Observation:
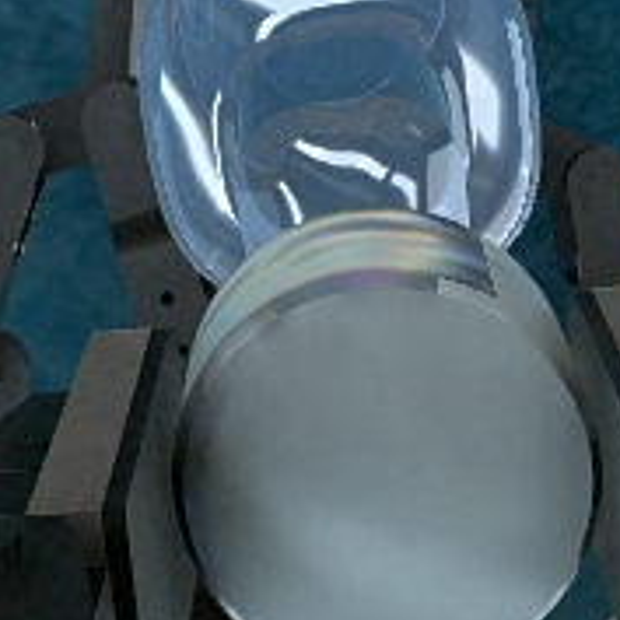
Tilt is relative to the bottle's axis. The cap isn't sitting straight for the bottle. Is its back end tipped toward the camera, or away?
Toward
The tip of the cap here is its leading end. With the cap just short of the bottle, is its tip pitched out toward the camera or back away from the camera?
Back away from the camera
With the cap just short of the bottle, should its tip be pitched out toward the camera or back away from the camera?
Out toward the camera
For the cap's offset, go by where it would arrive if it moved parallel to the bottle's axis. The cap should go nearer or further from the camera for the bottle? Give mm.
Further, 1.7 mm.
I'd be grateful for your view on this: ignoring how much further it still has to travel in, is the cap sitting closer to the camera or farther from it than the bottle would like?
closer
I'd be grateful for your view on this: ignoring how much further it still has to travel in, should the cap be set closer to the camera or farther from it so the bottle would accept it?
farther
